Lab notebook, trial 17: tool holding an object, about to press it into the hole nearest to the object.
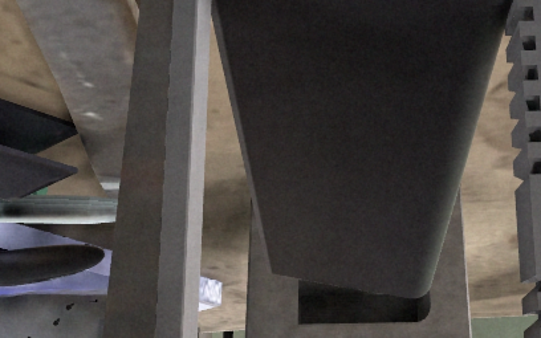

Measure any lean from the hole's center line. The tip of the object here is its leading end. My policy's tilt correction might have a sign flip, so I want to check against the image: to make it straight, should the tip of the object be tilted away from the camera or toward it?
The tip should be tilted toward the camera.
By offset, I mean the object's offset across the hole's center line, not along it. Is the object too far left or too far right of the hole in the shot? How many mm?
Left, 6.5 mm
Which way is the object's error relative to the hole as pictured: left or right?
Left
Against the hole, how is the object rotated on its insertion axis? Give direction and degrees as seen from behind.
Clockwise 12°
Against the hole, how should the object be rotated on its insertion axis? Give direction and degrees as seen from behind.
Anticlockwise 12°
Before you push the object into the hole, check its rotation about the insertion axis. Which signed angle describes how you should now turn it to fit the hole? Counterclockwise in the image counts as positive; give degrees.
+12°
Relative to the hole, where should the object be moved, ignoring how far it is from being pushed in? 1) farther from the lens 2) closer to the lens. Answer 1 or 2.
1
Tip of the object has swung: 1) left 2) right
2
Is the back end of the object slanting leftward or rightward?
It slants leftward.
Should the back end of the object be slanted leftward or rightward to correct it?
It should be slanted rightward.
